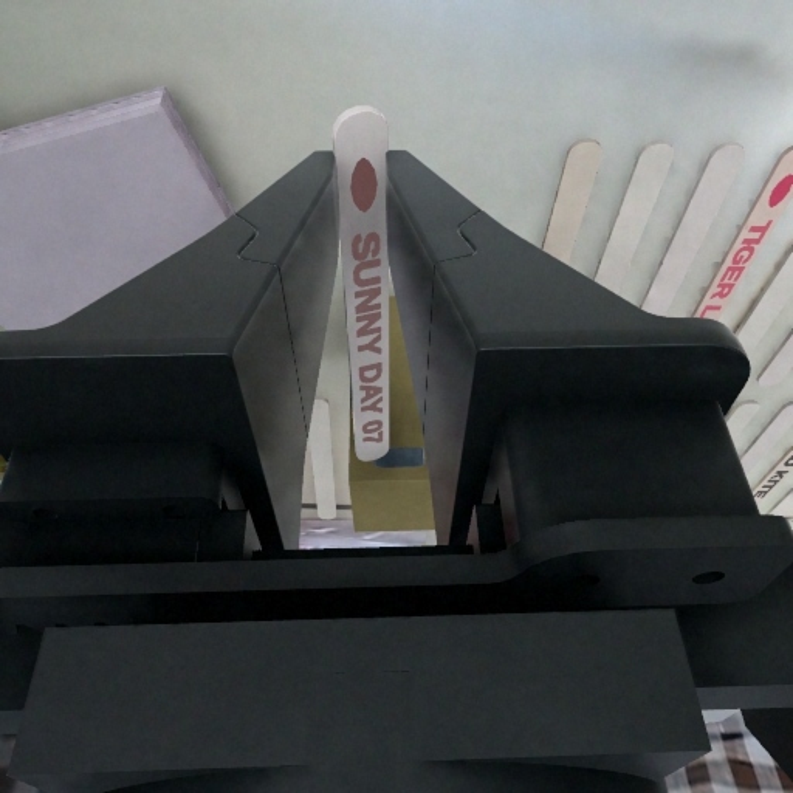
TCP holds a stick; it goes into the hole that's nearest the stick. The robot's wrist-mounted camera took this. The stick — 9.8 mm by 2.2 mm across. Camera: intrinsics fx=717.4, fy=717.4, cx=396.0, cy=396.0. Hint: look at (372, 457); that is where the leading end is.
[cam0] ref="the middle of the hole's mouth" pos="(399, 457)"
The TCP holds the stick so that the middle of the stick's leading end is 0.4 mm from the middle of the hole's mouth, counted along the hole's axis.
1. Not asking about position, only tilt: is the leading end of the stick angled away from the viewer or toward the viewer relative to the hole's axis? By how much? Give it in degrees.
1° toward
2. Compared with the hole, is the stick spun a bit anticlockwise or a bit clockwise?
anticlockwise
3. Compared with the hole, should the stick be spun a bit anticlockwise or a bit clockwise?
clockwise
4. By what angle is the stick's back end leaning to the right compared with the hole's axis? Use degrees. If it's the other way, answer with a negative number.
+1
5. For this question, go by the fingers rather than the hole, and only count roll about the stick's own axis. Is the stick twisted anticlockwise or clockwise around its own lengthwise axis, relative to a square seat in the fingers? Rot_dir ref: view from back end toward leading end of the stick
Anticlockwise
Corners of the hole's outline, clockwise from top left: (375, 448), (422, 447), (423, 466), (375, 467)
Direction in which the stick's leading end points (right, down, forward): [-0.01, 0.59, 0.81]
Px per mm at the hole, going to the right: 3.4
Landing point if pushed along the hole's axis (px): (372, 458)
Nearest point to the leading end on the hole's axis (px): (399, 456)
